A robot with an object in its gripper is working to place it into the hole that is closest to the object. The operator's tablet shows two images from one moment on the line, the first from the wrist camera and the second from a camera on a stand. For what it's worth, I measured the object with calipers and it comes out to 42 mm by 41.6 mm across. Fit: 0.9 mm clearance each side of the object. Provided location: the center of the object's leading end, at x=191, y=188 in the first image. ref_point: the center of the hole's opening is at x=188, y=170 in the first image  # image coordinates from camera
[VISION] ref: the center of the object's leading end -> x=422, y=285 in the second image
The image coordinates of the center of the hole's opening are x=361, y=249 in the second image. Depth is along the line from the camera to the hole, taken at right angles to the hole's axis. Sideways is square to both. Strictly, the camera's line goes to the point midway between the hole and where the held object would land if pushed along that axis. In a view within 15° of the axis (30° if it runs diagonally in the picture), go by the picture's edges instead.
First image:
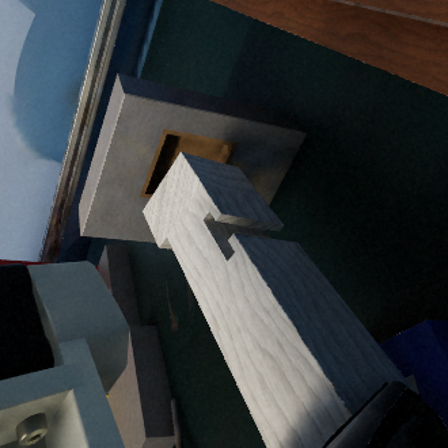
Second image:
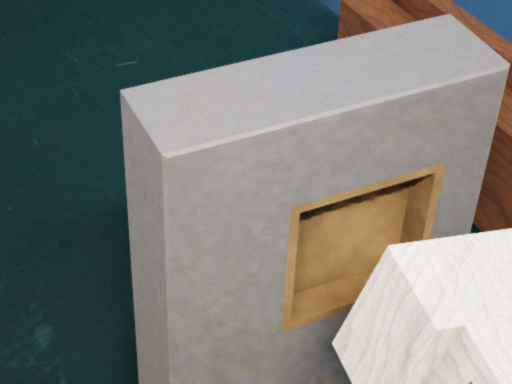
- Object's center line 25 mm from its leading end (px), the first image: x=211, y=221
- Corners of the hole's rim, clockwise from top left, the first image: x=167, y=133, x=233, y=146, x=208, y=202, x=145, y=193
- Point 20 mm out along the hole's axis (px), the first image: x=198, y=189
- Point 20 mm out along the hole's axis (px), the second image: x=398, y=295
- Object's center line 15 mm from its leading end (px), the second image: x=449, y=331
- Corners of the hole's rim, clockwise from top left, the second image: x=299, y=213, x=435, y=172, x=414, y=281, x=290, y=323
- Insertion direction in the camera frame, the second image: [-0.43, -0.59, 0.68]
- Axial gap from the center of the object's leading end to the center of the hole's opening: 25.1 mm
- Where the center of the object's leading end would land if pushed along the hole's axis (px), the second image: x=374, y=228
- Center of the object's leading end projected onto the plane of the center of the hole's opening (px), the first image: x=179, y=163

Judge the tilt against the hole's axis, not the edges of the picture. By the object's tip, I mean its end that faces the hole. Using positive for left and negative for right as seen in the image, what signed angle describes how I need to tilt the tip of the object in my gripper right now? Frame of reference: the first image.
-5°

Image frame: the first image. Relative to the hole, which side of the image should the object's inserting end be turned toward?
Right

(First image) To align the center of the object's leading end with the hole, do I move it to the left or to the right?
Right

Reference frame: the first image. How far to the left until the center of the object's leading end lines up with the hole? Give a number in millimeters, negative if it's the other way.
-3.3

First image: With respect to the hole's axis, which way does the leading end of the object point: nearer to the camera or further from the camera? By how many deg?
Nearer, 9°

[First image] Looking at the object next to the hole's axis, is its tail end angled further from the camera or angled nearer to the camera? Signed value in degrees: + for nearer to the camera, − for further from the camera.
-9

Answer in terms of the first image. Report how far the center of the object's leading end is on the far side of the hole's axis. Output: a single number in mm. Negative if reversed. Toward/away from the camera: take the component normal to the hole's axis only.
-7.4

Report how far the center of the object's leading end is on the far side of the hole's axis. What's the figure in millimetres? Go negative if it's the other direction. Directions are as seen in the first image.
-7.4

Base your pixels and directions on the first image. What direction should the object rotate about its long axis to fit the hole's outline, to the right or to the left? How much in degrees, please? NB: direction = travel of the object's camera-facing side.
Left, 11°

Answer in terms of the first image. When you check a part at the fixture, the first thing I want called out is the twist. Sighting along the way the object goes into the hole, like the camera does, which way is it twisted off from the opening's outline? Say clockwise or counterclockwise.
clockwise
